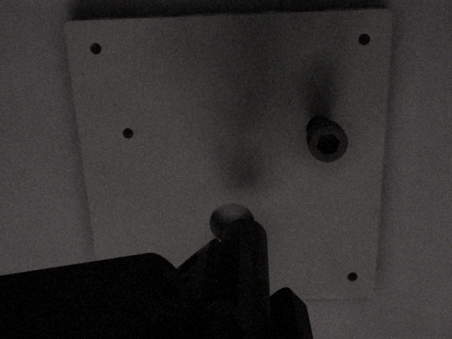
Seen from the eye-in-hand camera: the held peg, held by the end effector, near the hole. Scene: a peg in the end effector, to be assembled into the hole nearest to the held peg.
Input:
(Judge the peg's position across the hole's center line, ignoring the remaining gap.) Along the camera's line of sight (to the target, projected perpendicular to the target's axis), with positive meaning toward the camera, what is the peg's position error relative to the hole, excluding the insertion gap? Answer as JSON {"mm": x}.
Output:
{"mm": 4}

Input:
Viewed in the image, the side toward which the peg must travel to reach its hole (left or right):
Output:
Left

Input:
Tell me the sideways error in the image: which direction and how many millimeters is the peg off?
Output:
Right, 5 mm
